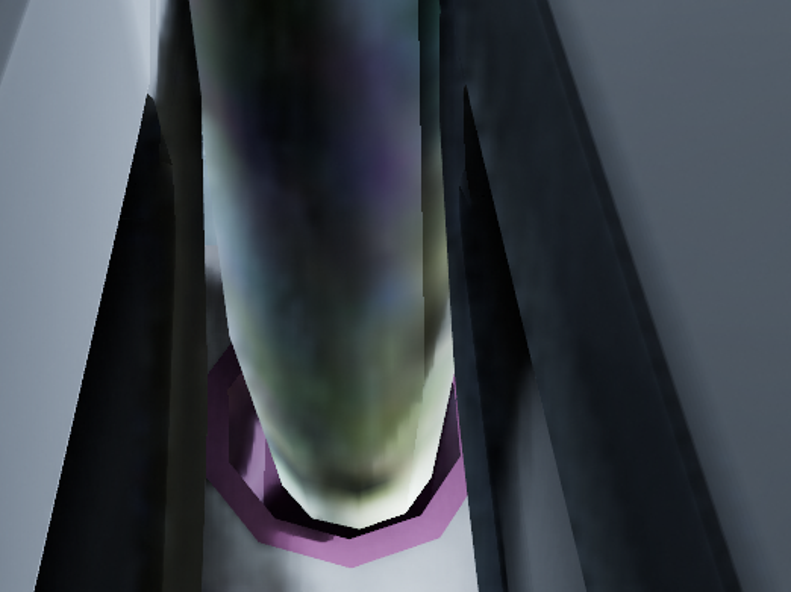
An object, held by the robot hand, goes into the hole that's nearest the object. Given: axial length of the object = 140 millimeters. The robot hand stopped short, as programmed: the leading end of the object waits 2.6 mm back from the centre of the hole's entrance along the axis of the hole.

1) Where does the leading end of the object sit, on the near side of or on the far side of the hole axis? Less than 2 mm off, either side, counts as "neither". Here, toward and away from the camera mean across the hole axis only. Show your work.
Leading end at (355, 457), hole at (343, 420)
Gap along the axis ≈ 2.6 mm
Pushed straight in, it lands at (352, 484)
Its miss has a component of 61.8 px to the near side
Scale that way ≈ 21.56 px/mm
Offset = 61.8 / 21.56 = 2.9 mm
Answer: Near side
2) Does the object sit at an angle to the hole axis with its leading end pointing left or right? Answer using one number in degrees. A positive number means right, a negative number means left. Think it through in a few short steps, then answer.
Leading end at (355, 457)
20 mm back along its center line: (334, 126)
If it were straight, that would be at (388, 198)
The difference has a component of 63.2 px left
At about 29.7 px/mm, that's 63.2 / 29.7 = 2.1 mm
Its back end leans asin(2.1 / 20) = 6° that way, so its leading end points right
Answer: 6
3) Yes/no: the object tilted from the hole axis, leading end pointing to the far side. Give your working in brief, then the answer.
If it were straight, the object would be seen about 25° from end-on
It's seen about 34° from end-on
Its back end leans 34 - 25 = 9° to the far side, so its leading end points to the near side
Answer: No
